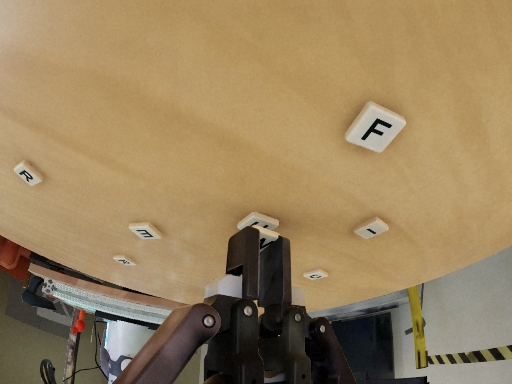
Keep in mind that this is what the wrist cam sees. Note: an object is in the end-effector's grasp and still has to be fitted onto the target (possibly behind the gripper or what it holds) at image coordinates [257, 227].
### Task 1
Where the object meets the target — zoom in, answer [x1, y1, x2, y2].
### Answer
[210, 180, 310, 280]
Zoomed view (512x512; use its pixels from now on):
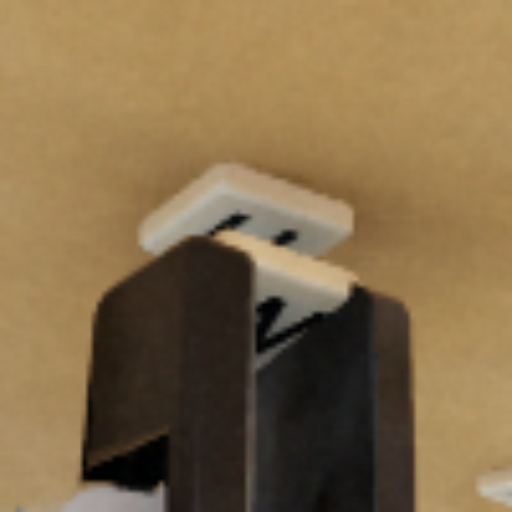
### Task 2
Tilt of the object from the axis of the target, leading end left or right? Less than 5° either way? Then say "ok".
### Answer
left
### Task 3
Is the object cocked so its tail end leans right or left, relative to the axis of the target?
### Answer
right
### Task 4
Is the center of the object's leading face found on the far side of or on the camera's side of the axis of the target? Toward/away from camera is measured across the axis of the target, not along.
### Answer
camera's side
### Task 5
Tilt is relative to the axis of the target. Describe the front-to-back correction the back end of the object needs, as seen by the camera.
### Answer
Leaning away from the camera
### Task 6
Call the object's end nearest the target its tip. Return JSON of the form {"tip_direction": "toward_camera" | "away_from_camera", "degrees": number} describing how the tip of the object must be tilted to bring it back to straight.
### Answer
{"tip_direction": "toward_camera", "degrees": 9}
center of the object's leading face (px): (244, 292)
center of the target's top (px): (245, 243)
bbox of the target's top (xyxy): [134, 186, 359, 293]
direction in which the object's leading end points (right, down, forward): [-0.09, -0.71, 0.70]
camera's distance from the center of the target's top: 15.1 cm
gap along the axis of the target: 8 mm
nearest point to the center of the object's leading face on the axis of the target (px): (243, 305)
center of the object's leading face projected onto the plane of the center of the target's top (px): (246, 229)
